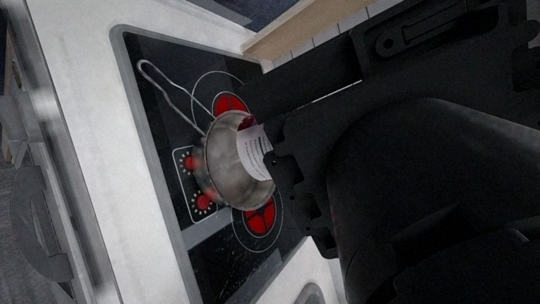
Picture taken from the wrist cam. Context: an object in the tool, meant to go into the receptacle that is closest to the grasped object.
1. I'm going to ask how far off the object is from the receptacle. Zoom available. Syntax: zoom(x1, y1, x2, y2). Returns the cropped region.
zoom(170, 60, 350, 240)
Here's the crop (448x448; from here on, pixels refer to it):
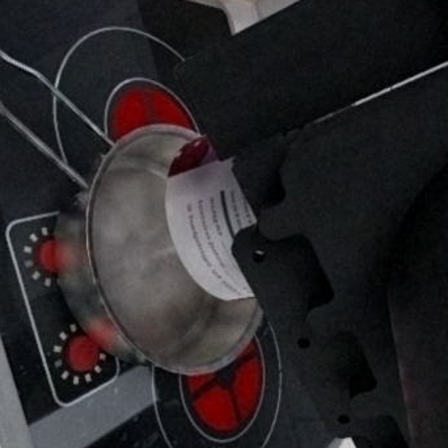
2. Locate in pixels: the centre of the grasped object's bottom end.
(225, 217)
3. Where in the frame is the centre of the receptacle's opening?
(194, 245)
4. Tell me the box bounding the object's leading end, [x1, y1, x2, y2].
[164, 136, 273, 301]
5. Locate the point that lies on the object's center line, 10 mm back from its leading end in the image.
(245, 212)
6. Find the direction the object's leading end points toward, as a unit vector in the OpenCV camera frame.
[-0.79, 0.19, 0.58]
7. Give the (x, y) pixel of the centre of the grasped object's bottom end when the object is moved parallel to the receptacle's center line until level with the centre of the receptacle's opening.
(196, 225)
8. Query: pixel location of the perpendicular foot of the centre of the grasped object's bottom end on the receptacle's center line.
(223, 237)
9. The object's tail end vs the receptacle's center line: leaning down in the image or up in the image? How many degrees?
1° down
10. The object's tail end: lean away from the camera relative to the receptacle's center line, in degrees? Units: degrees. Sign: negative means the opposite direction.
1
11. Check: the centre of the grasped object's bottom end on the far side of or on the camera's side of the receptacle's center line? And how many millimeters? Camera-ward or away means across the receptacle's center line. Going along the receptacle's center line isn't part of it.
4.4 mm to the far side
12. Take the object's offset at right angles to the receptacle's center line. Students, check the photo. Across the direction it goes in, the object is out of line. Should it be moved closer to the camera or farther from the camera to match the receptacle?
Closer
